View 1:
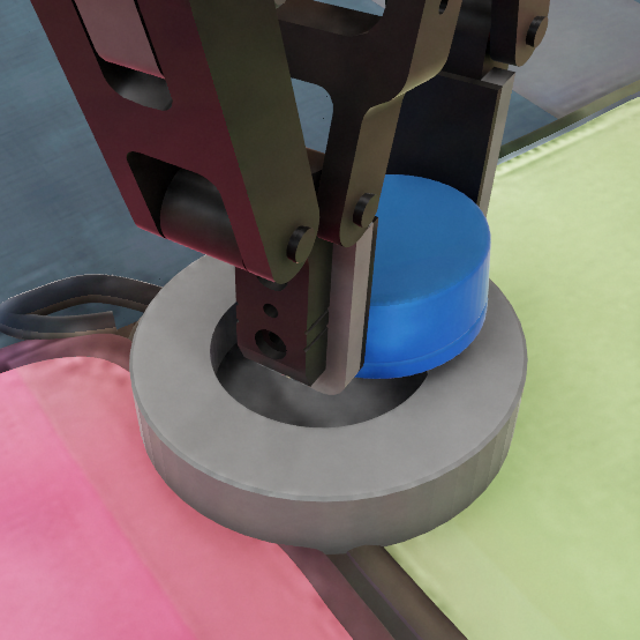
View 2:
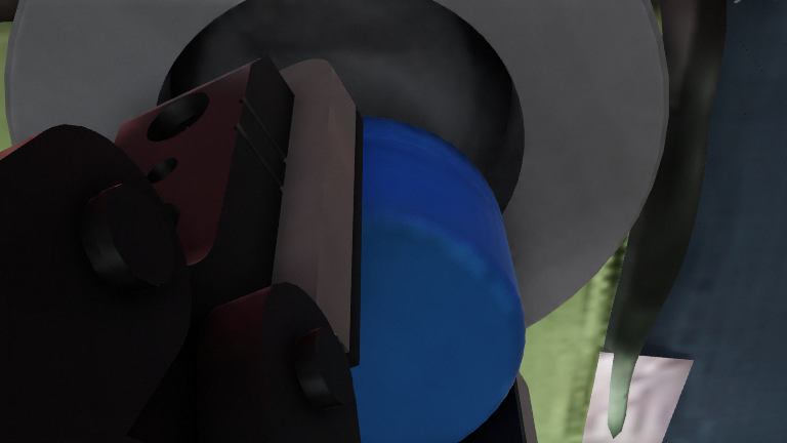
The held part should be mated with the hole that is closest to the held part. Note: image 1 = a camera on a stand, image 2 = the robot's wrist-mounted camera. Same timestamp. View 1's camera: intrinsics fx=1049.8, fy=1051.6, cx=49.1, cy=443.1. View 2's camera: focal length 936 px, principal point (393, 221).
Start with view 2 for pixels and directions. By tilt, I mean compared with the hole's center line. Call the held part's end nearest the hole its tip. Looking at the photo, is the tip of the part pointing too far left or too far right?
It's pointing too far left.
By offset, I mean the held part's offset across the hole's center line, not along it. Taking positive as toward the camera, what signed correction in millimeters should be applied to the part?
+12.7 mm
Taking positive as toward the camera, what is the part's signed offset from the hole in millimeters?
-12.7 mm
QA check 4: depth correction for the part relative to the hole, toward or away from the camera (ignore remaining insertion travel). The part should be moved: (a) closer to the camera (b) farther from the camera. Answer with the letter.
a
